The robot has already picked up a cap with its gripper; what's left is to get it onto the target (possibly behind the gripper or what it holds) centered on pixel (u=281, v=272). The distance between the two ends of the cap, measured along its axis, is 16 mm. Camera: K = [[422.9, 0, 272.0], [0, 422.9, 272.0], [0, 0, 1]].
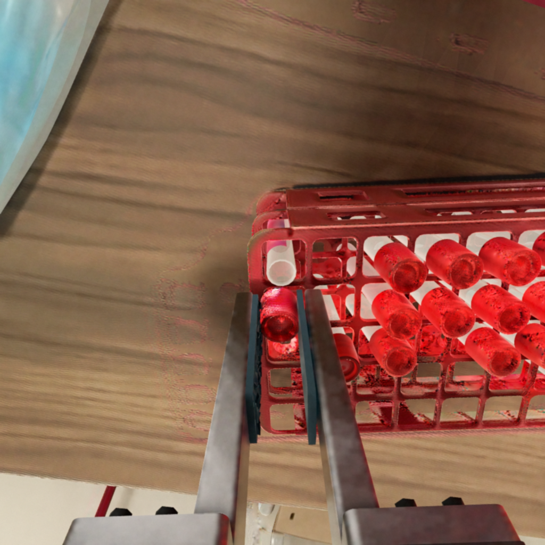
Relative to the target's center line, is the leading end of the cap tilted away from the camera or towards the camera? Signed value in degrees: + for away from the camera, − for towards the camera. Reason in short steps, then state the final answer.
Leading end at [279, 303]
10 mm back along its center line: [279, 317]
If it were straight, that would be at [279, 315]
The difference has a component of 2.0 px away from the camera
At about 2.39 px/mm, that's 2.0 / 2.39 = 0.8 mm
Its rear end leans asin(0.8 / 10) = 5° that way, so its leading end points towards the camera
So: -5
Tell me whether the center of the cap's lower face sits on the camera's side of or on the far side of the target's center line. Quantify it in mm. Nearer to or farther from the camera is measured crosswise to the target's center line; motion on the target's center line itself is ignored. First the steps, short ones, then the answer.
Leading end at [279, 303], target at [281, 272]
Gap along the axis ≈ 1.5 mm
Pushed straight on, it lands at [279, 301]
Its miss has a component of 28.4 px away from the camera
Scale that way ≈ 2.35 px/mm
Offset = 28.4 / 2.35 = 12.1 mm
So: 12.1 mm to the far side
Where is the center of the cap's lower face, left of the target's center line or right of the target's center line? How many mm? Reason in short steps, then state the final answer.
Leading end at [279, 303], target at [281, 272]
Gap along the axis ≈ 1.5 mm
Pushed straight on, it lands at [279, 301]
Its miss has a component of 3.4 px left
Scale that way ≈ 2.61 px/mm
Offset = 3.4 / 2.61 = 1.3 mm
So: 1.3 mm left
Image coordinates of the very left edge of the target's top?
[266, 273]
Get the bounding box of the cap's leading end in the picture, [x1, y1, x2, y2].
[260, 287, 297, 318]
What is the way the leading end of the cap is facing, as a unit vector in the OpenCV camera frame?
[-0.01, -0.48, 0.88]
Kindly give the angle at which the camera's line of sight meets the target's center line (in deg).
24
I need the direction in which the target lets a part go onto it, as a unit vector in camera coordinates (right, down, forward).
[0.00, -0.40, 0.92]
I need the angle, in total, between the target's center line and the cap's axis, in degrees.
5
